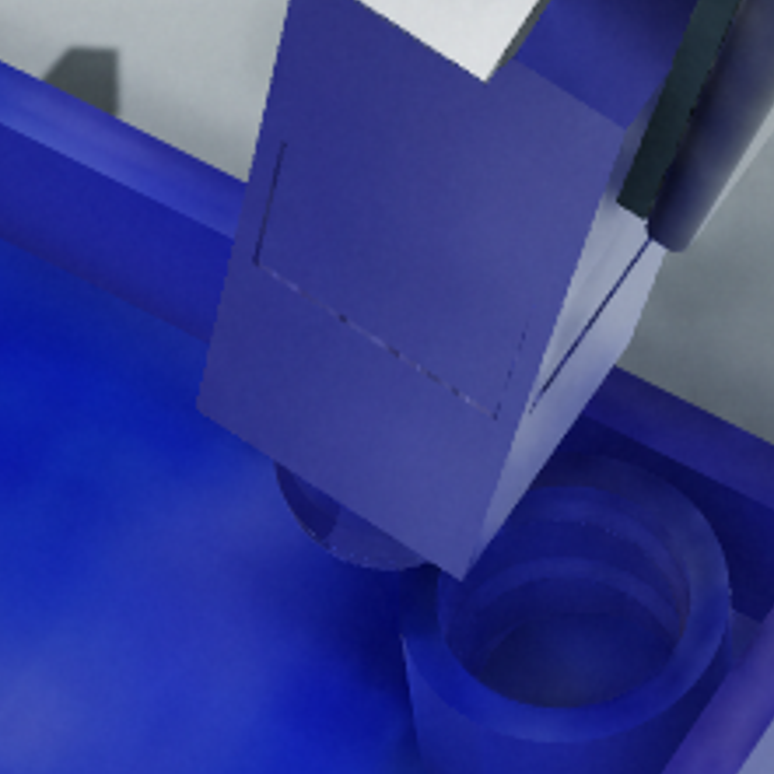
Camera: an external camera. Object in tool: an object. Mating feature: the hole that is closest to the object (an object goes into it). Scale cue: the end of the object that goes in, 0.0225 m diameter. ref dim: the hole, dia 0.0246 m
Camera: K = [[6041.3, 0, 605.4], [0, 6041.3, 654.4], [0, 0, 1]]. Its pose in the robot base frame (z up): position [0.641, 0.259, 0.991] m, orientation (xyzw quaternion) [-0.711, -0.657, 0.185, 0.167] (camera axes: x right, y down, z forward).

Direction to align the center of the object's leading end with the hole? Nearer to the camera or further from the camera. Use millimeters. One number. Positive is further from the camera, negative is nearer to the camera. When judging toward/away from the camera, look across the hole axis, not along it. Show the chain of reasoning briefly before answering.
Leading end at [382, 473], hole at [563, 595]
Gap along the axis ≈ 7.8 mm
Pushed straight in, it lands at [388, 513]
Its miss has a component of 103.5 px further from the camera
Scale that way ≈ 8.79 px/mm
Offset = 103.5 / 8.79 = 11.8 mm
Final answer: -11.8

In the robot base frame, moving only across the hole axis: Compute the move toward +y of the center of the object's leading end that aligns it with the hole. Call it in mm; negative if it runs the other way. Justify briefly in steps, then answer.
Move to the right ≈ 16.1 mm, along [-0.05, 1.00, 0.00]
Move further from the camera ≈ -11.8 mm, along [-1.00, -0.05, 0.00]
y: 16.1 × 1.0 + -11.8 × -0.05 = 16.7 mm
Final answer: 16.7

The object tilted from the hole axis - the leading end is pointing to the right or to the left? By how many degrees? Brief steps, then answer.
Leading end at [382, 473]
50 mm back along its center line: [446, 270]
If it were straight, that would be at [340, 194]
The difference has a component of 95.9 px to the right
At about 11.07 px/mm, that's 95.9 / 11.07 = 8.7 mm
Its top leans asin(8.7 / 50) = 10° that way, so its leading end points to the left
Final answer: 10° left

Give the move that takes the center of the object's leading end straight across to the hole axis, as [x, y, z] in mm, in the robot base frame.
[10.9, 16.7, 0.0]

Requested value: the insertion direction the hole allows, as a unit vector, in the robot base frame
[0.00, 0.00, -1.00]

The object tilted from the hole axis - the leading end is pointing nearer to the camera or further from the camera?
Further

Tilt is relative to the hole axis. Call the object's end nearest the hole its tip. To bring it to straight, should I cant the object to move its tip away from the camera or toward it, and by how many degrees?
Tip toward the camera, 10°
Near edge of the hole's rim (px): [578, 707]
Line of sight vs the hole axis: 29°
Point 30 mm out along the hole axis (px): [547, 439]
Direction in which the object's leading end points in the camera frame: [-0.15, 0.34, 0.93]
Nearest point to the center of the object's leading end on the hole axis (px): [559, 556]
